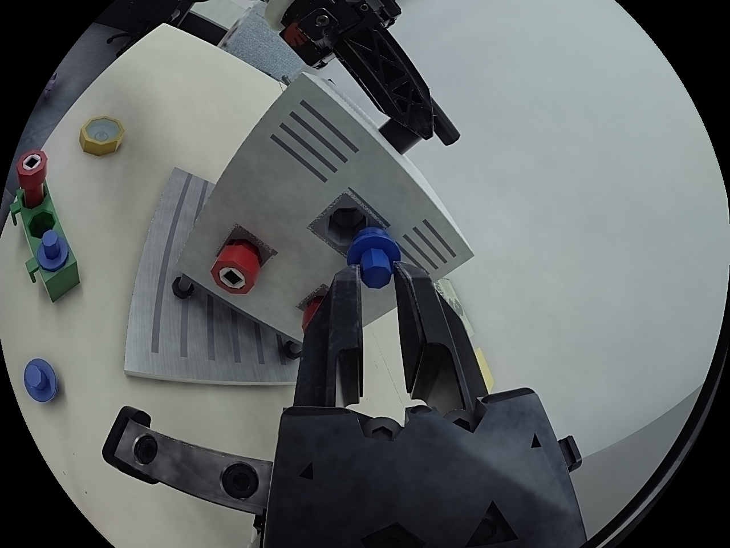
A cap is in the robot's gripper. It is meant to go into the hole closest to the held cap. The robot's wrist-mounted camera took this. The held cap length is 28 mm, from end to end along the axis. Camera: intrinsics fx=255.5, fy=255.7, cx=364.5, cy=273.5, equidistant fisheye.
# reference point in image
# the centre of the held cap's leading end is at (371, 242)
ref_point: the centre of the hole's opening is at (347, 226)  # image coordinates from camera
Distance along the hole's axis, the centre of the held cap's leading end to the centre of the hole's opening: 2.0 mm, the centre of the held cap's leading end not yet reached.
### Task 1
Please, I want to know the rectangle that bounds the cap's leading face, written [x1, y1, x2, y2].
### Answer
[353, 226, 389, 257]
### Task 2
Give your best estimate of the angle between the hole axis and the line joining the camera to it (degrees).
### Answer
30.7°
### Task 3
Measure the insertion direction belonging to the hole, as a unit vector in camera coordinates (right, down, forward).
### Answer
[-0.04, -0.66, 0.75]
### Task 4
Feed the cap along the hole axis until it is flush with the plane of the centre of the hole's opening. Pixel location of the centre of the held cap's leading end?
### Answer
(371, 240)
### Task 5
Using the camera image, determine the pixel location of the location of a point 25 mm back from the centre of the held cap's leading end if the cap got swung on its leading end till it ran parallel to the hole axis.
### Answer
(375, 278)
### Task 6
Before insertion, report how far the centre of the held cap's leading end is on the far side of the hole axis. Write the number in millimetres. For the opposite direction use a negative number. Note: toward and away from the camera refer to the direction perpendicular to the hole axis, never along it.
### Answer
8.0
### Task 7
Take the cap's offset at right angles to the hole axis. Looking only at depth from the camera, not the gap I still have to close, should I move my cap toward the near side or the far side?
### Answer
Toward the near side.
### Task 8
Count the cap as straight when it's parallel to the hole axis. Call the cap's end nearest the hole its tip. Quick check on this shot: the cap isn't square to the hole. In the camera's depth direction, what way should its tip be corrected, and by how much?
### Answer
Toward the camera, 5.5°
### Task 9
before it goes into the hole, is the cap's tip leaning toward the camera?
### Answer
no
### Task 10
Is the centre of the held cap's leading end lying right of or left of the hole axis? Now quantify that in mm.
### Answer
right, 11.0 mm
